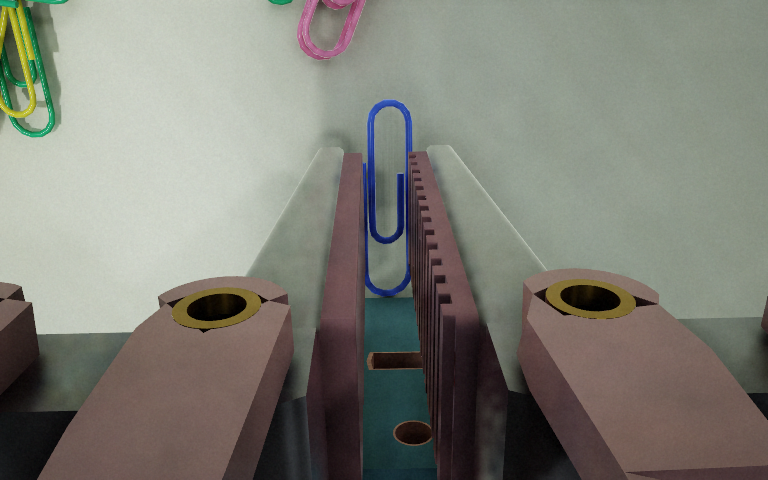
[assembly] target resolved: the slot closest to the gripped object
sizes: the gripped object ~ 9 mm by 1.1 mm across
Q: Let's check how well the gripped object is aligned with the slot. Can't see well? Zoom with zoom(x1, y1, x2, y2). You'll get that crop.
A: zoom(210, 70, 560, 420)
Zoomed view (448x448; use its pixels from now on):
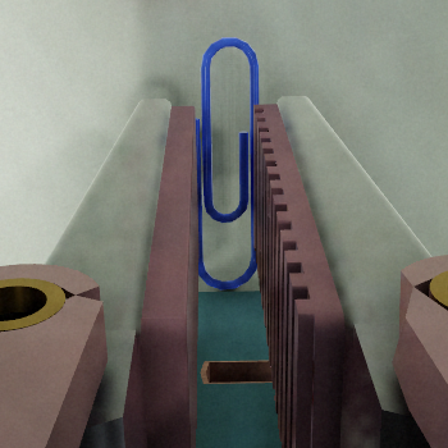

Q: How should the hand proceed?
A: Tilt the gripped object's tail end 3° nearer to the camera, pivoting on its leading end. Turn it 12° clockwise, as seen from its tail end. Move the gripped object 3.4 mm to the right and 2.5 mm nearer to the camera. Then push it straight in.

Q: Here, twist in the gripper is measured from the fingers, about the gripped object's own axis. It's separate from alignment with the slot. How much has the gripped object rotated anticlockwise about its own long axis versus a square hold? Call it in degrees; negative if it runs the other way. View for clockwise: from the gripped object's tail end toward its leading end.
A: 11
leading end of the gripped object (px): (228, 289)
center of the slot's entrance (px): (254, 371)
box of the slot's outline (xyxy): [205, 360, 304, 382]
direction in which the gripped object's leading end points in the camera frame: [0.02, 0.96, 0.28]
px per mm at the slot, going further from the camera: 3.7
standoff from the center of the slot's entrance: 11.3 mm
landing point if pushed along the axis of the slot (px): (229, 362)
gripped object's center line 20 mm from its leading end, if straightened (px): (225, 146)
